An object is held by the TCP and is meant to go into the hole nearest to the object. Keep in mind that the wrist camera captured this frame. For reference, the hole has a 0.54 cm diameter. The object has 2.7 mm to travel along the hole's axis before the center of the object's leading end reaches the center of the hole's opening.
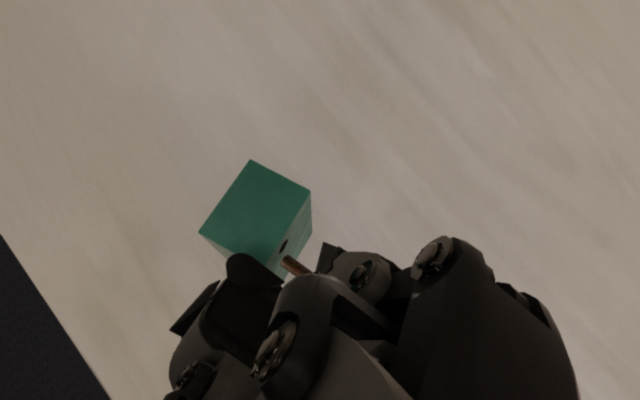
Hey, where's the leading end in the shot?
x=283, y=259
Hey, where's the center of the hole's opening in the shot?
x=283, y=246
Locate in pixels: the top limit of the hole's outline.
x=287, y=240
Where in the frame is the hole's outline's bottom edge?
x=279, y=252
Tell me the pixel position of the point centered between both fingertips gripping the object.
x=323, y=278
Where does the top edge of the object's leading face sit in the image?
x=287, y=254
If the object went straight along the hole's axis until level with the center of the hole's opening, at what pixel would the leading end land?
x=277, y=255
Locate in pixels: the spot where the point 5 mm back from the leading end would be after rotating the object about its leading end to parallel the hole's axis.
x=295, y=266
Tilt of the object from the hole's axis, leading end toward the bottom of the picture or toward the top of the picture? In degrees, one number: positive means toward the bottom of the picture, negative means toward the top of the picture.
-6
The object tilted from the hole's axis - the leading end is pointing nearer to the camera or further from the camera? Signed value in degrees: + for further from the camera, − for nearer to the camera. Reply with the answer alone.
+4
